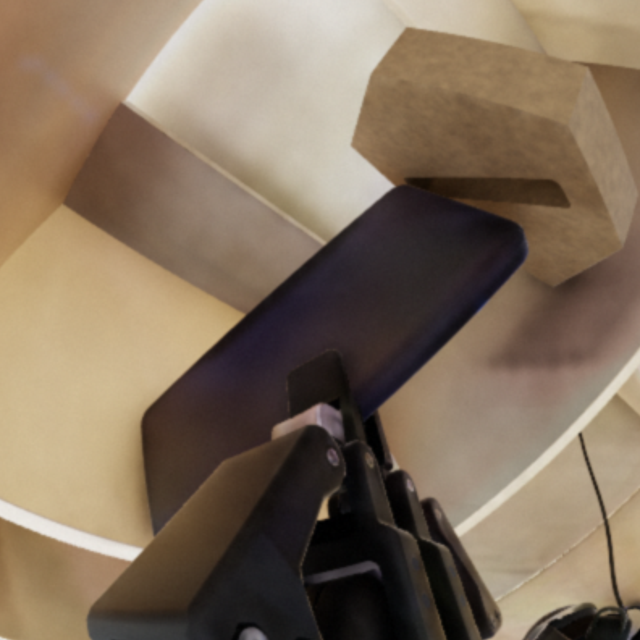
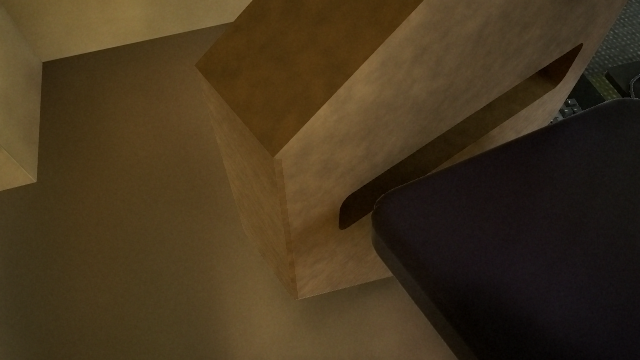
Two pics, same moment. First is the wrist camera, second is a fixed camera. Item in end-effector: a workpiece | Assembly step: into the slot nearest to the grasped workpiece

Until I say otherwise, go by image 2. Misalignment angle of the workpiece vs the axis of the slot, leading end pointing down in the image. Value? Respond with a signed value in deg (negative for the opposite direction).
2
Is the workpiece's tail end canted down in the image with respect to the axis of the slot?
No
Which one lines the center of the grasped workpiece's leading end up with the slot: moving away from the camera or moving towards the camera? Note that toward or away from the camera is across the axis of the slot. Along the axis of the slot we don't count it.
Away
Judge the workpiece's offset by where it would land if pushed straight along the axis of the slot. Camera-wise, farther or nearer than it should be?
Nearer
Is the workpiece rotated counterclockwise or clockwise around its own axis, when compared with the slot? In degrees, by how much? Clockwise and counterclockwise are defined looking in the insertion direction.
4° clockwise
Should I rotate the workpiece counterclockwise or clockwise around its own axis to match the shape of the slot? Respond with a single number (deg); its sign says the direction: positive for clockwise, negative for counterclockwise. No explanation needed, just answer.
-4
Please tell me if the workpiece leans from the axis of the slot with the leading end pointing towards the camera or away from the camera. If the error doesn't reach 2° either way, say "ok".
Away
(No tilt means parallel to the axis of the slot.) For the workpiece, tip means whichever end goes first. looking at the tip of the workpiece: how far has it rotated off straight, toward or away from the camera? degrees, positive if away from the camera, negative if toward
+18°
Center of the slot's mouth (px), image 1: [475, 188]
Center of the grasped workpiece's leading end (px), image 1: [459, 206]
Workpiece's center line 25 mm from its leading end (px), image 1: [417, 245]
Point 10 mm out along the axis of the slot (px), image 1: [465, 207]
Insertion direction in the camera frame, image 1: [0.49, -0.86, 0.17]
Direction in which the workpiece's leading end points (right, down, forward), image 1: [0.73, -0.66, 0.17]
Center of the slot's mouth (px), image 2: [470, 130]
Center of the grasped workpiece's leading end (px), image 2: [501, 155]
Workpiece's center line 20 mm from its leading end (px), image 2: [565, 203]
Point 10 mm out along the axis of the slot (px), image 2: [499, 154]
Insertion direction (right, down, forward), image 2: [-0.59, -0.66, 0.45]
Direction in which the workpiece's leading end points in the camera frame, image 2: [-0.43, -0.57, 0.70]
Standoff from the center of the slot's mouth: 11 mm
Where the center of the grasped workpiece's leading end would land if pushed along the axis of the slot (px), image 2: [468, 128]
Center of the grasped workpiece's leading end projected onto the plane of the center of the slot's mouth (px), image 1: [469, 185]
